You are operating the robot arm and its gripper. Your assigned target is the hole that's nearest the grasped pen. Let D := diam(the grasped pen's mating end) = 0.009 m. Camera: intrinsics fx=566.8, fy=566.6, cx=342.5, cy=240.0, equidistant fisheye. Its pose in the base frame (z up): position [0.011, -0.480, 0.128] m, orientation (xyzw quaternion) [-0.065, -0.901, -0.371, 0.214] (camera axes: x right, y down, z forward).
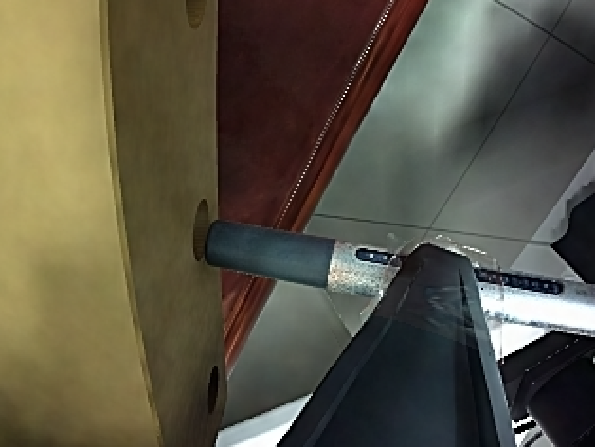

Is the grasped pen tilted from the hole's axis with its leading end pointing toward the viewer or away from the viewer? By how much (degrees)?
Away, 3 deg

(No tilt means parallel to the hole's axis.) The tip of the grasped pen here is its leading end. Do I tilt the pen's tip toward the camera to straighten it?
Yes.

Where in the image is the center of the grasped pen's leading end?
(210, 241)

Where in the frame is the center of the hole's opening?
(201, 230)

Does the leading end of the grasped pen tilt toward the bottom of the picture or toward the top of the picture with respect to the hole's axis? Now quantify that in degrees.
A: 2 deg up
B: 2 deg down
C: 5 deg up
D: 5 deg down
C

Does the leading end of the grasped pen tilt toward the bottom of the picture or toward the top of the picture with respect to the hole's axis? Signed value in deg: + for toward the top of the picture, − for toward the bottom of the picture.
5

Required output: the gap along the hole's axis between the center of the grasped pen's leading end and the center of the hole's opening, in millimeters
1 mm

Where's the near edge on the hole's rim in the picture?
(193, 229)

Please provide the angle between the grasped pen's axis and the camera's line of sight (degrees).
74 deg

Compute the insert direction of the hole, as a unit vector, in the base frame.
[0.87, -0.03, -0.49]

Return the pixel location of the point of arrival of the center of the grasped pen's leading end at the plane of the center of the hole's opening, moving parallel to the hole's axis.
(204, 241)

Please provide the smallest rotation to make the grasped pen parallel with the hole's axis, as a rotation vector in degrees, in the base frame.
[1, -6, 1]

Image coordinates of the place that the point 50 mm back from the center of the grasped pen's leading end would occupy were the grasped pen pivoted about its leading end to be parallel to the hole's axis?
(485, 268)

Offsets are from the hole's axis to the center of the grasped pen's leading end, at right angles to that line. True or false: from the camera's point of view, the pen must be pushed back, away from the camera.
False

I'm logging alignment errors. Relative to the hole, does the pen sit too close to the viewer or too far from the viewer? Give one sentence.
It sits too far from the viewer.

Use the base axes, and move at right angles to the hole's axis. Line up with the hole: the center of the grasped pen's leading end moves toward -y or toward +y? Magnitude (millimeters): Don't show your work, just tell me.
-y, 4 mm

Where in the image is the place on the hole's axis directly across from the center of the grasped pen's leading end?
(207, 230)

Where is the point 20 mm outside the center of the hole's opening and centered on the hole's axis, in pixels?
(314, 241)

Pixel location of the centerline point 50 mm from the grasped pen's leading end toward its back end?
(485, 292)

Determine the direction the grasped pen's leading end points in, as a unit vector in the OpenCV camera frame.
[-0.98, -0.18, 0.04]
